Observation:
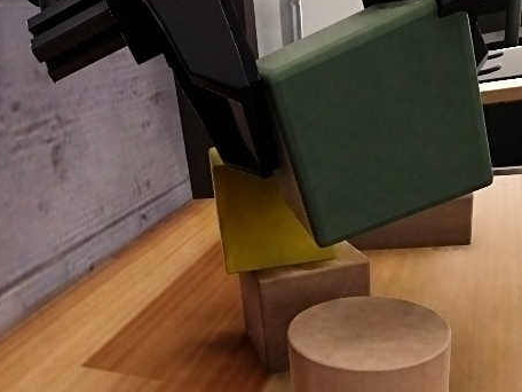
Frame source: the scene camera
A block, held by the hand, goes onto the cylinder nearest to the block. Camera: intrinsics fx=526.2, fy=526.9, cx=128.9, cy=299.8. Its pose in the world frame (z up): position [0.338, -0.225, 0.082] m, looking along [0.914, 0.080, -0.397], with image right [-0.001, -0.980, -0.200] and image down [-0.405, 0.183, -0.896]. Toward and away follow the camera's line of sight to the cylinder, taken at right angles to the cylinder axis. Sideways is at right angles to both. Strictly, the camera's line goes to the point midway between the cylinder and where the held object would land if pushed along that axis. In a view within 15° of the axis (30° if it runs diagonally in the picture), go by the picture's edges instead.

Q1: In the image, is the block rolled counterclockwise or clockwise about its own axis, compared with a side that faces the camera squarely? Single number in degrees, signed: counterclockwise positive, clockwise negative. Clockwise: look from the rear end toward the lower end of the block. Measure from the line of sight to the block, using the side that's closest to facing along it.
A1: 15

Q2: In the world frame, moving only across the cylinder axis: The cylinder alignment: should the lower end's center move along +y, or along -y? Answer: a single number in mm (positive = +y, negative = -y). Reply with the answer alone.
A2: 3.2

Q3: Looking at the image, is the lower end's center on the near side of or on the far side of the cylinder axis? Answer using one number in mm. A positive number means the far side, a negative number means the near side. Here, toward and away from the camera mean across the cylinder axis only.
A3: 3.8

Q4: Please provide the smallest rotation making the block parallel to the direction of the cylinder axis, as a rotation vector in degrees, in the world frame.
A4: [13, 0, 0]

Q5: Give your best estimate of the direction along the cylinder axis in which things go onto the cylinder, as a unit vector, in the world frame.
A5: [0.00, 0.00, -1.00]

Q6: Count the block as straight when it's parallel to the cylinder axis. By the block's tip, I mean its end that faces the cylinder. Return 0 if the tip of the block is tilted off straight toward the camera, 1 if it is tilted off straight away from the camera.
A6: 1

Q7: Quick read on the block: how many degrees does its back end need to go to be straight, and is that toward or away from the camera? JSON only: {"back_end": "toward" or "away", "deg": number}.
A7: {"back_end": "away", "deg": 5}
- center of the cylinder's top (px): (364, 328)
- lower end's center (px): (373, 195)
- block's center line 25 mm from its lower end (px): (335, 52)
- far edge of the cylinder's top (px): (364, 295)
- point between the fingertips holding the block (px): (358, 100)
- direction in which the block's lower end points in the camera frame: [0.41, 0.83, 0.38]
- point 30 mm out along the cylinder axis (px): (360, 171)
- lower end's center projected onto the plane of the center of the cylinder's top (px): (375, 318)
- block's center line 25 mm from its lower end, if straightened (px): (370, 40)
